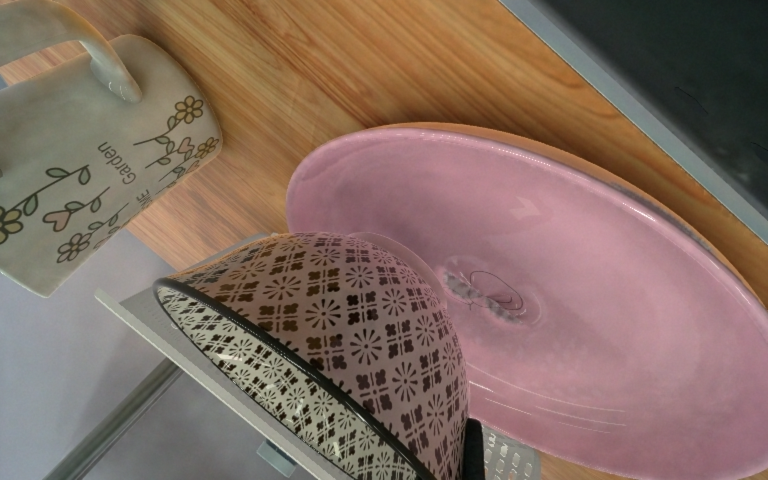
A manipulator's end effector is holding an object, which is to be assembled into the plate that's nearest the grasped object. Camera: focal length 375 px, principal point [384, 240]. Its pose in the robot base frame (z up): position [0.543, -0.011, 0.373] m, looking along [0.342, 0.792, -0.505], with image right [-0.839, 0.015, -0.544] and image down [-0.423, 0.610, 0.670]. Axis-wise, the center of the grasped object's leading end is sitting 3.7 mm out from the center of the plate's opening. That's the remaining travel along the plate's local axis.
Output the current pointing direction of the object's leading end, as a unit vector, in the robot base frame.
[0.01, 0.05, -1.00]
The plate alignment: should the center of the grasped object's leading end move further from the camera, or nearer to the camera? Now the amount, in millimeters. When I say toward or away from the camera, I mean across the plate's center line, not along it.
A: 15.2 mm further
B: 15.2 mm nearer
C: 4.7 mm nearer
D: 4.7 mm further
A
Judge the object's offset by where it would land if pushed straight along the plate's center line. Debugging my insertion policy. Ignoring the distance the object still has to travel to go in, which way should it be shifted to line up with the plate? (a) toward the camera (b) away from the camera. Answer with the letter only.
b
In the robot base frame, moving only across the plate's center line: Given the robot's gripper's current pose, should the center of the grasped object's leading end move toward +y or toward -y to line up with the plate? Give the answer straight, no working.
+y
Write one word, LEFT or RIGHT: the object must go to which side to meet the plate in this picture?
RIGHT
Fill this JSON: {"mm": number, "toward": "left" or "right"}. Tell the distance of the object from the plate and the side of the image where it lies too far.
{"mm": 38.3, "toward": "left"}
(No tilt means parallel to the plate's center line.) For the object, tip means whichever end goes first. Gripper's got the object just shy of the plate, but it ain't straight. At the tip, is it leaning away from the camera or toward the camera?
Away
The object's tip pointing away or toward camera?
away
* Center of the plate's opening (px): [463, 336]
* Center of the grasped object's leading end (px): [391, 278]
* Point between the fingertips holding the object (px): [456, 435]
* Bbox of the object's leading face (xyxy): [341, 230, 447, 321]
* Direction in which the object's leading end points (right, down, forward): [0.53, -0.64, 0.55]
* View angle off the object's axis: 60°
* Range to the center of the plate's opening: 17.2 cm
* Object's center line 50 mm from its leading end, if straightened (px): [314, 382]
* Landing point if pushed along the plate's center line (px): [396, 272]
